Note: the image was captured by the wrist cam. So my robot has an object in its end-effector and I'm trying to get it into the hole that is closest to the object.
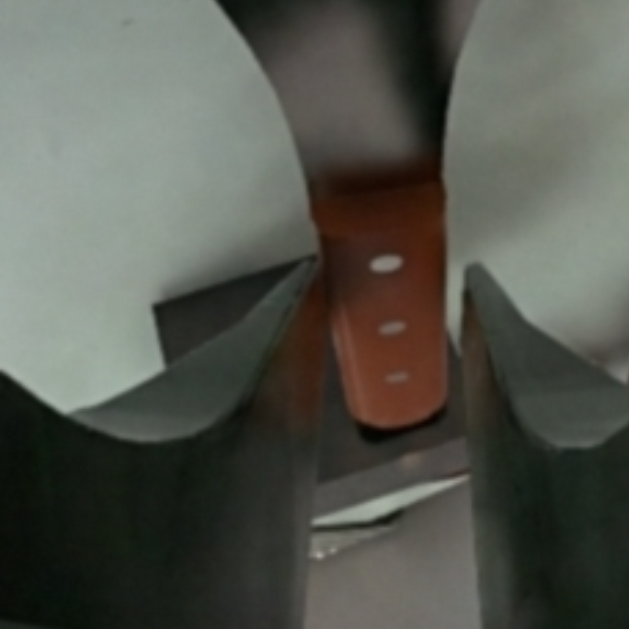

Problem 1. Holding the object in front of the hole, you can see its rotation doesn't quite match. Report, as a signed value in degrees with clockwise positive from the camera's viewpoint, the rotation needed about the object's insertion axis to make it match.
-9.0 degrees

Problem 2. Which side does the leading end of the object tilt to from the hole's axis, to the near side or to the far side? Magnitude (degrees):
0.7 degrees to the near side

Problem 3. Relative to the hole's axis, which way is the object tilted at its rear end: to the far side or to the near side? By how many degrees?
0.7 degrees to the far side

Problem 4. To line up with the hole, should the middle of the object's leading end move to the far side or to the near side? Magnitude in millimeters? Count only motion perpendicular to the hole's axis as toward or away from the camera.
3.6 mm to the far side
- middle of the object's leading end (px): [396, 400]
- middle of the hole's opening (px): [398, 408]
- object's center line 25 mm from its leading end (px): [394, 372]
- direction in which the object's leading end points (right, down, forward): [-0.02, 0.48, 0.88]

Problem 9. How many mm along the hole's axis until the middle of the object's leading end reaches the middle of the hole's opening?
Can't tell exactly at this size: roughly 0 to 25 mm. A closer look would help.
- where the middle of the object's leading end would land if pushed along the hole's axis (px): [398, 419]
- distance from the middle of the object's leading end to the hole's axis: 3.6 mm
